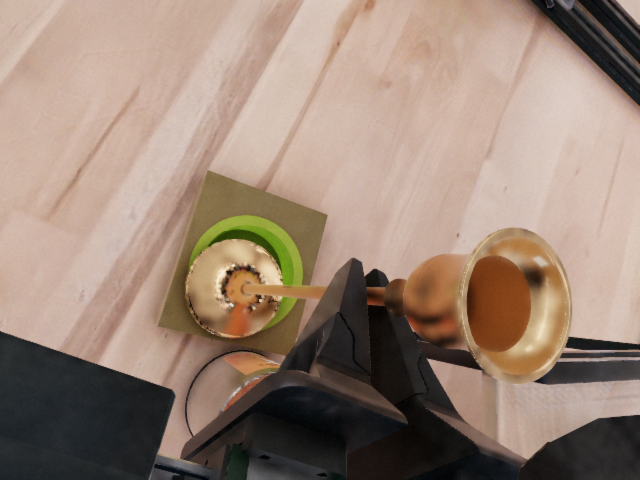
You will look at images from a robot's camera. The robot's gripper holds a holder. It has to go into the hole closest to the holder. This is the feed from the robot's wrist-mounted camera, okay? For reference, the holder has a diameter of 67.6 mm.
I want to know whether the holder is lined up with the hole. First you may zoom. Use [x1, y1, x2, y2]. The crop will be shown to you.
[100, 80, 480, 460]
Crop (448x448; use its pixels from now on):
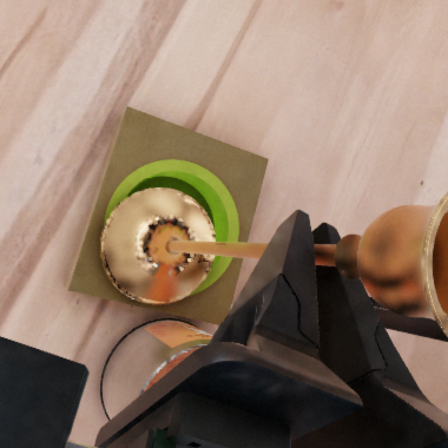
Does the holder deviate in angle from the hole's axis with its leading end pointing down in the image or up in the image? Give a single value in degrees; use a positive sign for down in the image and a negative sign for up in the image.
-1
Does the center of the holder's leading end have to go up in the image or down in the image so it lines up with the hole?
up
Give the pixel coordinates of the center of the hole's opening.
(175,228)
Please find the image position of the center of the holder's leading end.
(159,245)
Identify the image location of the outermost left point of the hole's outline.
(116,227)
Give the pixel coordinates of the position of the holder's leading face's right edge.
(213,245)
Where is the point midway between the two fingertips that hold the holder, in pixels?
(302,227)
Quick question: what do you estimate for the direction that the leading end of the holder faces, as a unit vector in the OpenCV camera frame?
[-0.42, 0.08, 0.90]
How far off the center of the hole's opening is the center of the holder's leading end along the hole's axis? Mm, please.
Unclear at this size: about 0 to 26 mm. A closer look would settle it.
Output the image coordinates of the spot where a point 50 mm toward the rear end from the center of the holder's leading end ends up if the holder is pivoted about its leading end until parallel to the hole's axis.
(183,245)
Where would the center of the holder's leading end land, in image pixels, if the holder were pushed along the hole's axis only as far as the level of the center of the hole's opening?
(158,245)
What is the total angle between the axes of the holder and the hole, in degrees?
1°
